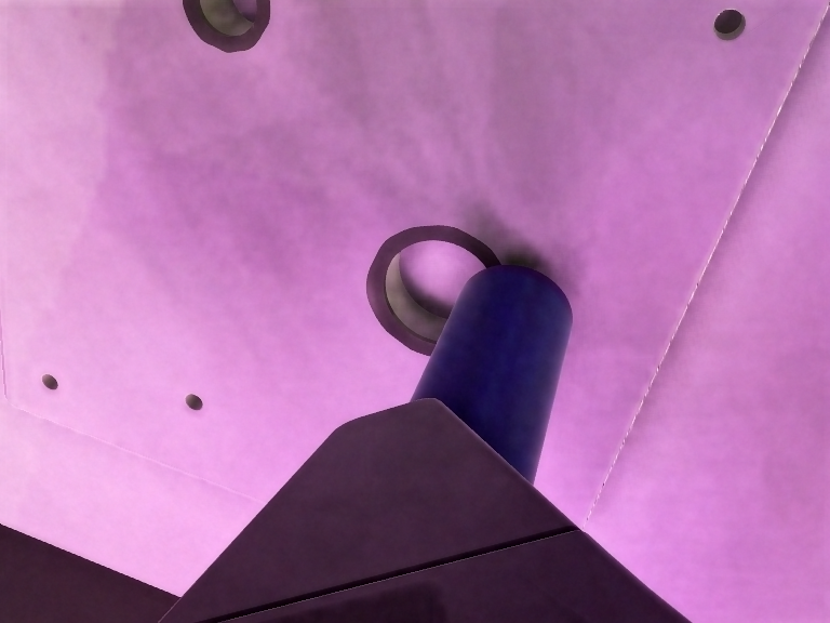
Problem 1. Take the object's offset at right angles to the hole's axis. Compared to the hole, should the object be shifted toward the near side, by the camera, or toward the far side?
Toward the far side, 4.8 mm.
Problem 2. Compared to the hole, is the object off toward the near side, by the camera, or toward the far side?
Toward the near side, 4.8 mm.
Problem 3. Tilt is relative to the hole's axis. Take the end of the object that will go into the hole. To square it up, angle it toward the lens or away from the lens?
Away from the lens
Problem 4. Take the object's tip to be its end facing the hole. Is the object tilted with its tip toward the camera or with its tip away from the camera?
It's tilted 6° with its tip toward the camera.
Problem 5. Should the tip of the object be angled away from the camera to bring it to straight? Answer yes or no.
yes
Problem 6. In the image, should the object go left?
Yes
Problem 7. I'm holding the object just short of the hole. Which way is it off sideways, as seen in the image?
Right.
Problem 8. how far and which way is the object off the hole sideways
10.8 mm right
